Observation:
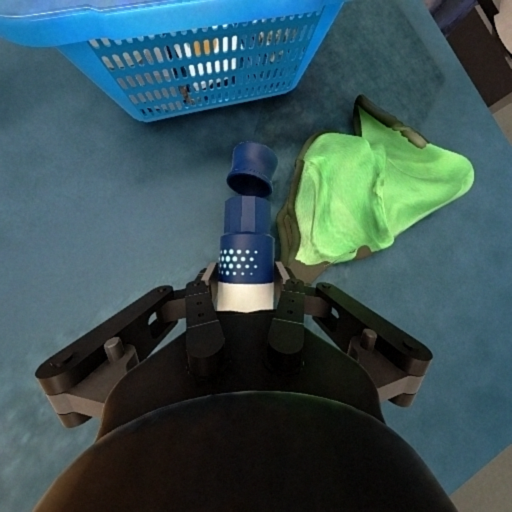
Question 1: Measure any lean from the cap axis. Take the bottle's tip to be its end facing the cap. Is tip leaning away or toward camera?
toward

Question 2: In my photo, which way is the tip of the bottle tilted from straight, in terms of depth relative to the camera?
Toward the camera

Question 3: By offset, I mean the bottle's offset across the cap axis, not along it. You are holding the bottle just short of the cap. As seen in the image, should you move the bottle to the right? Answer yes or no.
No

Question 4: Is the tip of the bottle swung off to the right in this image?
No.

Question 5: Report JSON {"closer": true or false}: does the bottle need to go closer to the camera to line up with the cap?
{"closer": false}
